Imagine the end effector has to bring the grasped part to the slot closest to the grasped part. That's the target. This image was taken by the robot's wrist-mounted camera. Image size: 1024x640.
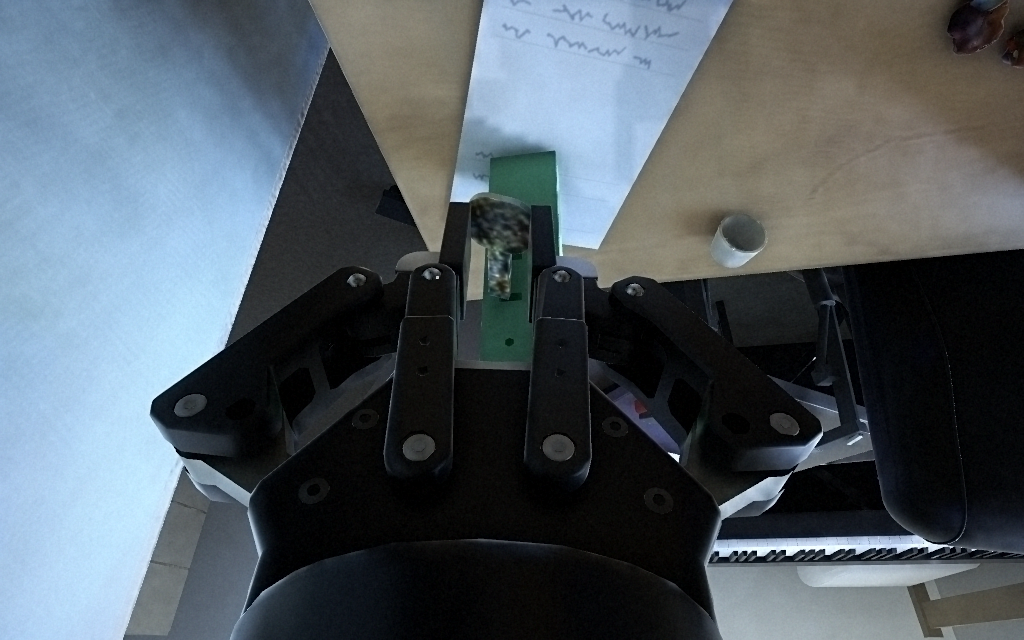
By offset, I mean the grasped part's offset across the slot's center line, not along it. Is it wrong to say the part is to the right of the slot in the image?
Yes
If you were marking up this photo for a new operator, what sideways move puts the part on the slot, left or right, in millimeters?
Right, 3.9 mm
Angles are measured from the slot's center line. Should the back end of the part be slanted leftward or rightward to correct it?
It should be slanted leftward.
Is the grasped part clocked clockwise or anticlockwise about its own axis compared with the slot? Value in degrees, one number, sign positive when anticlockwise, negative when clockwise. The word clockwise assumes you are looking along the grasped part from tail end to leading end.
-15
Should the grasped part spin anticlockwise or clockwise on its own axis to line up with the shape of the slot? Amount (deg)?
anticlockwise, 15°
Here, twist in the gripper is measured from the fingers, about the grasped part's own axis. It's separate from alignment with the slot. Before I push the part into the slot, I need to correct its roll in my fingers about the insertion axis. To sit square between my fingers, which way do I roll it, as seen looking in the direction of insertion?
Counterclockwise
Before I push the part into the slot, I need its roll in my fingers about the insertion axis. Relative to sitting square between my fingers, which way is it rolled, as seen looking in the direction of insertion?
Clockwise
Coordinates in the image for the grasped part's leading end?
[499, 294]
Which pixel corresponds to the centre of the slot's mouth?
[510, 297]
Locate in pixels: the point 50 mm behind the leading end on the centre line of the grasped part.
[501, 205]
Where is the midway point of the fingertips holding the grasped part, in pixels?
[499, 229]
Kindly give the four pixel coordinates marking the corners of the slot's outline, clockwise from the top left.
[499, 294], [521, 292], [521, 300], [498, 302]
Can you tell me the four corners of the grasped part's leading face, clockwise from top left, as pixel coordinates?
[490, 289], [510, 294], [508, 300], [488, 295]
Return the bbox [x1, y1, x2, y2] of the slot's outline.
[498, 292, 521, 302]
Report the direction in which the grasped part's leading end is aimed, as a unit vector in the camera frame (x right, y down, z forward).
[-0.03, 0.54, 0.84]
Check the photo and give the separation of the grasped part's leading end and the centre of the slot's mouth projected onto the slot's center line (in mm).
2.7 mm
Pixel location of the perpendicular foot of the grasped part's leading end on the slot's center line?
[509, 293]
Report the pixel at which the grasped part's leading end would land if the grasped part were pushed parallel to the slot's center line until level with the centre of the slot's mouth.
[500, 298]
